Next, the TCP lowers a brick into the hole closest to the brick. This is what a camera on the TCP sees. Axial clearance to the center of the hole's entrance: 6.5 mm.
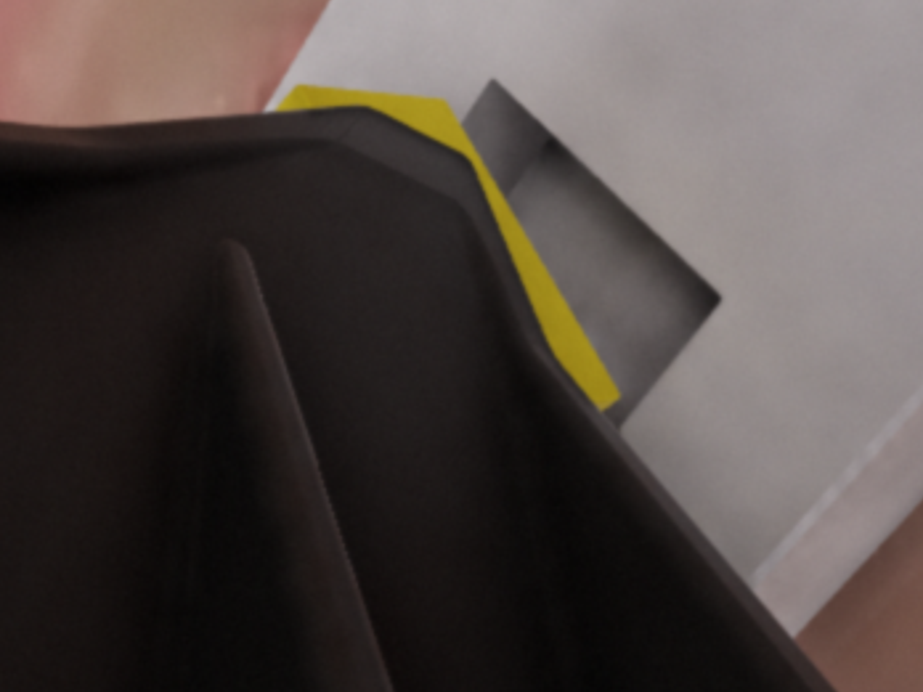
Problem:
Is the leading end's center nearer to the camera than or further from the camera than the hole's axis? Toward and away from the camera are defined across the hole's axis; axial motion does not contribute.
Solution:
Further
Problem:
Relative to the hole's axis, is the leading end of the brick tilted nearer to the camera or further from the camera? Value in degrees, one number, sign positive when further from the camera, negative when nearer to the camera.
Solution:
1
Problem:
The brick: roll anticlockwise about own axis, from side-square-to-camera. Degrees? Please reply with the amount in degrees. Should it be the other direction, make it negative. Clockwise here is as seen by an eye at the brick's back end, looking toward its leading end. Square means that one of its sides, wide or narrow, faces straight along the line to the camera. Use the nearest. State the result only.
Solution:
27
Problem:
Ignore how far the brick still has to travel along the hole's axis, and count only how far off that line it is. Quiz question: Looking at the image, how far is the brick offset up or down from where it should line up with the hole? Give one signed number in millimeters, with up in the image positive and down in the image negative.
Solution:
-3 mm
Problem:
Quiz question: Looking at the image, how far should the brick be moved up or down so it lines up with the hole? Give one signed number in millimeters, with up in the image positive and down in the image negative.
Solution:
+3 mm
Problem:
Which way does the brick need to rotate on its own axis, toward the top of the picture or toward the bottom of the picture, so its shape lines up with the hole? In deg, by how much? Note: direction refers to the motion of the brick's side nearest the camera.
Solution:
15° up
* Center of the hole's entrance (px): [497, 310]
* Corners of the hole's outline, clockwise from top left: [492, 76], [723, 297], [503, 573], [329, 320]
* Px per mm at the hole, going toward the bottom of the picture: 10.5
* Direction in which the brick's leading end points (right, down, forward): [0.71, 0.08, 0.70]
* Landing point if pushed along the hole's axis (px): [462, 334]
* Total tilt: 7°
